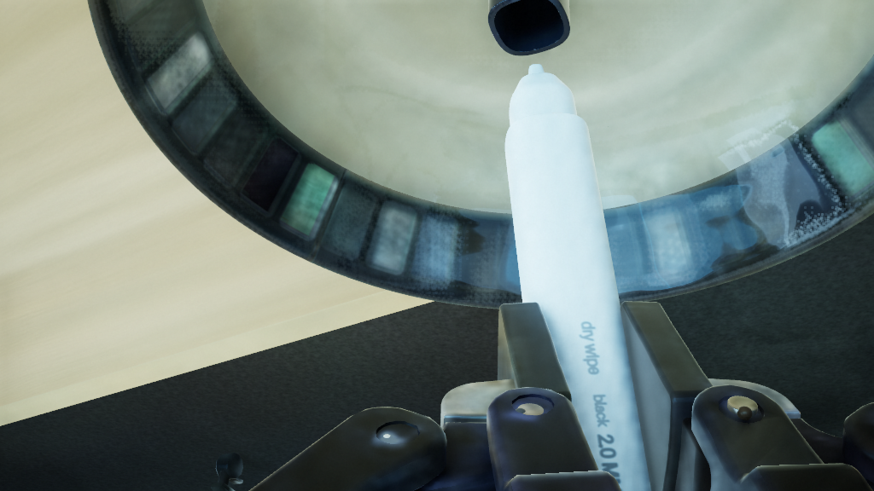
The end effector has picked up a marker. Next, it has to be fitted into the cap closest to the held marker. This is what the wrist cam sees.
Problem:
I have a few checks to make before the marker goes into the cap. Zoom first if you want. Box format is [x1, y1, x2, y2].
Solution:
[400, 0, 670, 270]
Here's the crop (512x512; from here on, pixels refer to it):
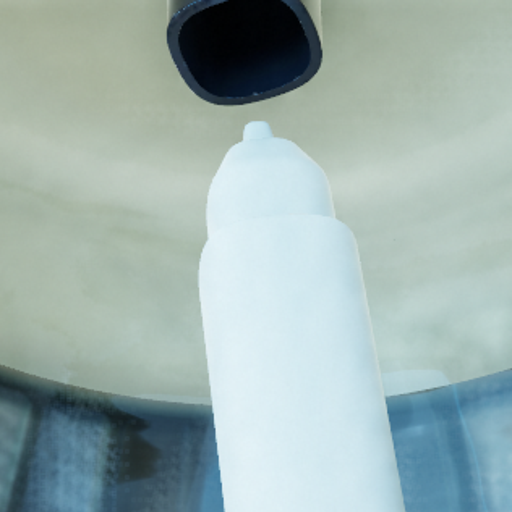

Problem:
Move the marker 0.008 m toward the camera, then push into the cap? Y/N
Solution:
No. Swing the marker's rear end 5° left and 2° away from the camera, pivoting on its leading end. Then make that move, and push it straight in.
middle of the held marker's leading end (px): [256, 127]
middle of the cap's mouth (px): [244, 47]
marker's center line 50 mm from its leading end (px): [302, 437]
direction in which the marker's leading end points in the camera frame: [-0.03, -0.78, 0.62]
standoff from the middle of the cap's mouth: 0.005 m
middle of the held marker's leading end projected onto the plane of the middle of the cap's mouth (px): [255, 98]
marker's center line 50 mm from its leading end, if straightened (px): [263, 451]
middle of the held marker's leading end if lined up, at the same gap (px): [245, 77]
